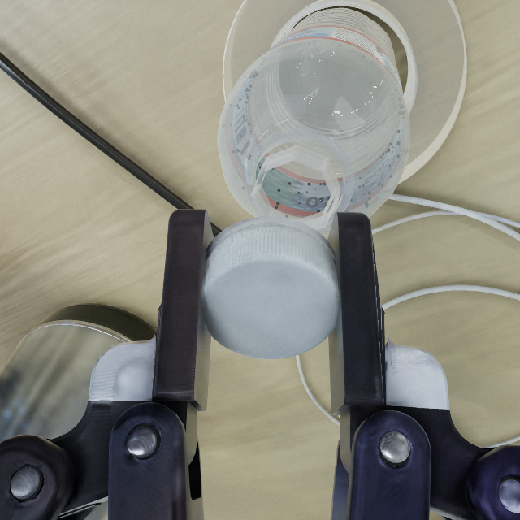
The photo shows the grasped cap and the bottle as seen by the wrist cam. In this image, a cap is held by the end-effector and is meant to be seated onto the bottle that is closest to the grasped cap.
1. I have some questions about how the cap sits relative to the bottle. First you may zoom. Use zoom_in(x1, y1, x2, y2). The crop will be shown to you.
zoom_in(140, 110, 420, 390)
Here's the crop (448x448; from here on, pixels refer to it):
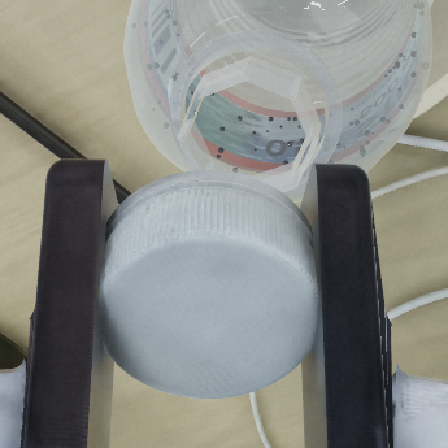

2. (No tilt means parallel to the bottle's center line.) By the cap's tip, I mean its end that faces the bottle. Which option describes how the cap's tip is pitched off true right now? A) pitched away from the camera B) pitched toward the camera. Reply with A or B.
B

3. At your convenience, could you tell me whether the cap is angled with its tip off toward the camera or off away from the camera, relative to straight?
Toward

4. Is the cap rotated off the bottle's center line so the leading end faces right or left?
left

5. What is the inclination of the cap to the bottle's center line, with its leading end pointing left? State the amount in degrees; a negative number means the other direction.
11

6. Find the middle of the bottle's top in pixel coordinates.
(246, 141)

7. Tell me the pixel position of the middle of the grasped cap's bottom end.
(207, 261)

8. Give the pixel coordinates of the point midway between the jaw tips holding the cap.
(208, 189)

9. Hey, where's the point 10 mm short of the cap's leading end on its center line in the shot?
(207, 313)

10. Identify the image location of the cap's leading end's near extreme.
(238, 172)

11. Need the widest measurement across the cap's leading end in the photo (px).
219 px

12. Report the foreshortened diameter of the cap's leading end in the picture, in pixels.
171 px

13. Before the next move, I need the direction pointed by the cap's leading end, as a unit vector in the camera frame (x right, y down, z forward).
[0.02, -0.61, 0.80]

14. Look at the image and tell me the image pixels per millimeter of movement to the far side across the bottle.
5.6

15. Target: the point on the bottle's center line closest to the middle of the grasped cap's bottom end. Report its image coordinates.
(211, 246)

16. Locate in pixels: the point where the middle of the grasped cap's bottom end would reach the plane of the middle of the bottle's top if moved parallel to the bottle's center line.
(242, 153)
